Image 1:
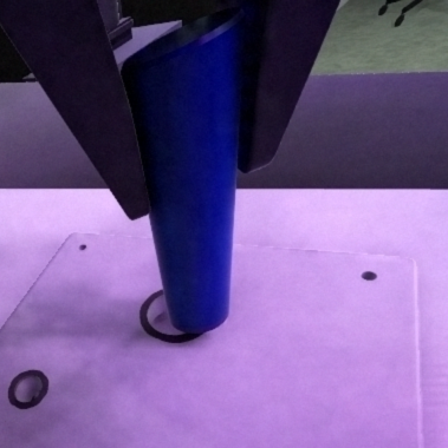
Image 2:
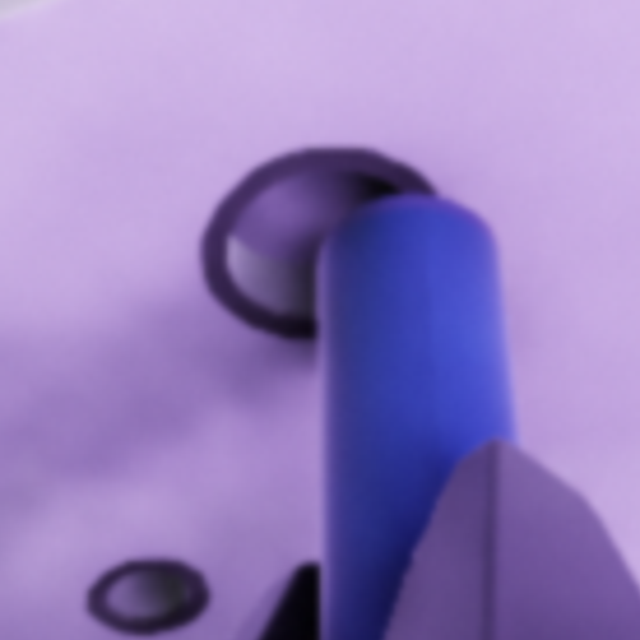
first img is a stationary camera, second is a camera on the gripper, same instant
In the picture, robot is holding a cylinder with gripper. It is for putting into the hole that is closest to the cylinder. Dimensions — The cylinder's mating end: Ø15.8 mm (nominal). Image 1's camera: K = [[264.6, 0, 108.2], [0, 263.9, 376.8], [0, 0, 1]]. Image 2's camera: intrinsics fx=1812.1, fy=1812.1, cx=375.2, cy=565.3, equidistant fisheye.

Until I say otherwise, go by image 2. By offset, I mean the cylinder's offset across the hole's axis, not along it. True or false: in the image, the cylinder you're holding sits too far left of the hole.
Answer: False
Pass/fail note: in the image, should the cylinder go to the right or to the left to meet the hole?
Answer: To the left
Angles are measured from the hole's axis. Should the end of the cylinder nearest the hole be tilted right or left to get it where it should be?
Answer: left
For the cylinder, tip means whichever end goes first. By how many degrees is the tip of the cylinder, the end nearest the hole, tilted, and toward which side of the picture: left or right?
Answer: 7° to the right
